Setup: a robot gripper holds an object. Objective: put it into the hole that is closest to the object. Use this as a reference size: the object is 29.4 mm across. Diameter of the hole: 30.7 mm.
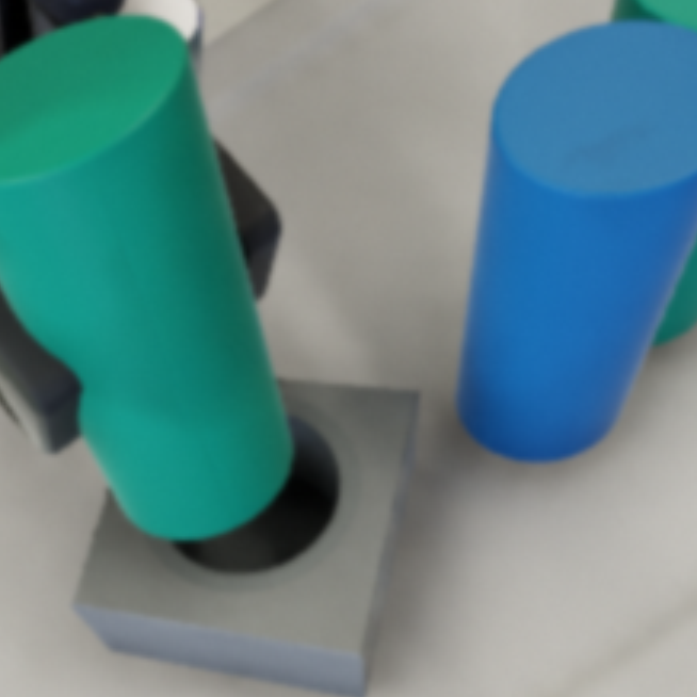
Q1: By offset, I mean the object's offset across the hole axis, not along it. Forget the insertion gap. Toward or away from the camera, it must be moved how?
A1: Toward the camera

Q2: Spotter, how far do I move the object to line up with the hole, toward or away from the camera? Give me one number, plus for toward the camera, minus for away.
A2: +2.7 mm

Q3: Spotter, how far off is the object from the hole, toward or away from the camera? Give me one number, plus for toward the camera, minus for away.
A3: -2.7 mm

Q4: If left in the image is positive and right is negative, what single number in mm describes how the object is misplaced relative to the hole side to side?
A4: +5.5 mm

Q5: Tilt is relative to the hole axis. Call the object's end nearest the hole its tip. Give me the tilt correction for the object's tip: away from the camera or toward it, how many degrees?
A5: Away from the camera, 12°

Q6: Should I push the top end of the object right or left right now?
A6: Right
